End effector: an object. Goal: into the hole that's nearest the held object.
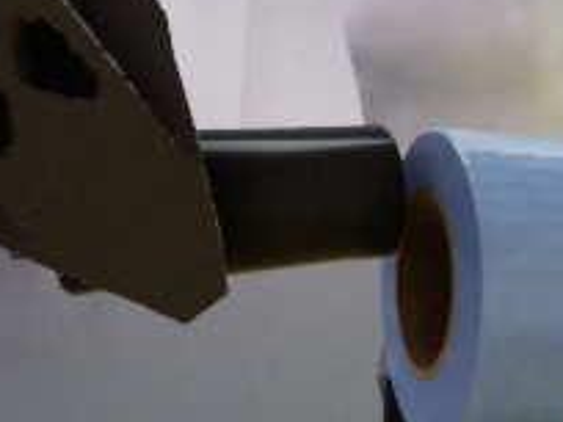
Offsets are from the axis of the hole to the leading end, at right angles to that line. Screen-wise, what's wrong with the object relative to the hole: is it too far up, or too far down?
It's too far up on the screen.
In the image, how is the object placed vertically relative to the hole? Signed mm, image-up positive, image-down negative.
+11.7 mm
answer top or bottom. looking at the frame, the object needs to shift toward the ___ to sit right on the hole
bottom
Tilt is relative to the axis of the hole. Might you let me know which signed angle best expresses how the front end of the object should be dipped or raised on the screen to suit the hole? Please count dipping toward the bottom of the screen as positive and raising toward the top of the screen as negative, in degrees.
+7°
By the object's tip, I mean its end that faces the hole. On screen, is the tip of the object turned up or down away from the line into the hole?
up
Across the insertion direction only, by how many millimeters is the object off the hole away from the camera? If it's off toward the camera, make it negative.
+8.5 mm
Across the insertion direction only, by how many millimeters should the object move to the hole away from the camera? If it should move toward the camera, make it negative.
-8.5 mm
